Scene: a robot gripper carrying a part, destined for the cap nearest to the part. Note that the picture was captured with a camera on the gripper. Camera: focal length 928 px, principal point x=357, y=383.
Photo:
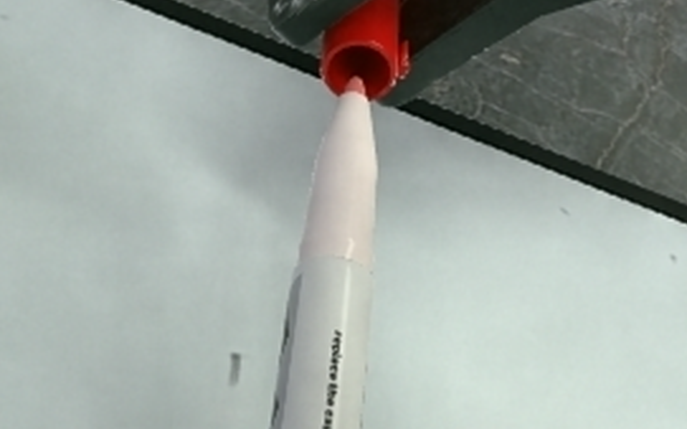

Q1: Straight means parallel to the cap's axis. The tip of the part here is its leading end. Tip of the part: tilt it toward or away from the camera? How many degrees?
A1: Away, 7°
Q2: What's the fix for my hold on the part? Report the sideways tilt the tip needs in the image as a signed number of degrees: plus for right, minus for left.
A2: -3°
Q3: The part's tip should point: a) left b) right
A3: a
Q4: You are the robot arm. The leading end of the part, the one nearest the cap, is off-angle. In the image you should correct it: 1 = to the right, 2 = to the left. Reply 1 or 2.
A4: 2
